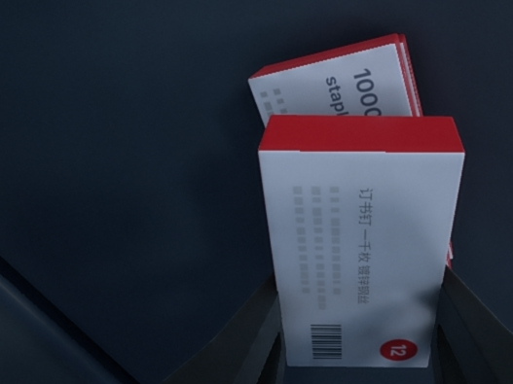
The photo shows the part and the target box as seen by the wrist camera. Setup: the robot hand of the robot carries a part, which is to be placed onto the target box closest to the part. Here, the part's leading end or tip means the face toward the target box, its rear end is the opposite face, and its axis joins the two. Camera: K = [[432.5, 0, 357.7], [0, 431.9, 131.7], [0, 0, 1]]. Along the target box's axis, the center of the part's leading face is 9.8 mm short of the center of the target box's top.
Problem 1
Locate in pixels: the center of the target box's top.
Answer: (356, 188)
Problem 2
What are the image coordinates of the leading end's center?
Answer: (359, 236)
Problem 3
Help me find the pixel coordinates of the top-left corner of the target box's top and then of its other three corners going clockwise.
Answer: (244, 78), (396, 40), (454, 284), (326, 301)
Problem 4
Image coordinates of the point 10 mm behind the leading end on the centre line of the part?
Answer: (359, 270)
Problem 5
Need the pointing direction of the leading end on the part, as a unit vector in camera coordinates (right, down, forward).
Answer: [0.00, -0.53, 0.85]
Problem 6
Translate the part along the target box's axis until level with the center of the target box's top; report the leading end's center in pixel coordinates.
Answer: (363, 214)
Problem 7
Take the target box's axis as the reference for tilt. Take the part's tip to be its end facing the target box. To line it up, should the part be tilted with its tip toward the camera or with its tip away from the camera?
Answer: Tilt it 9.1° with its tip away from the camera.
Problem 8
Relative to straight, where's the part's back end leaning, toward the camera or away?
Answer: It's leaning away from the camera.
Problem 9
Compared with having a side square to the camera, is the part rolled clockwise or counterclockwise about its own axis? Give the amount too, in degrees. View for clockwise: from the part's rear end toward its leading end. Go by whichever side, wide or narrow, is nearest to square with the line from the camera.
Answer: clockwise, 0.6°
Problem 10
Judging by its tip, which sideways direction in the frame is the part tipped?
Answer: Left
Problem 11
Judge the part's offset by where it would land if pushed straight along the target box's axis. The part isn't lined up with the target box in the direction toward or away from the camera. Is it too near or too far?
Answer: Too far
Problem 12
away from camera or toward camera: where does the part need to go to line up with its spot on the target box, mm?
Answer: toward camera, 7 mm
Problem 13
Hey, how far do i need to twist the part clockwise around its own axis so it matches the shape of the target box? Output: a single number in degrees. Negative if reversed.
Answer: -16.5
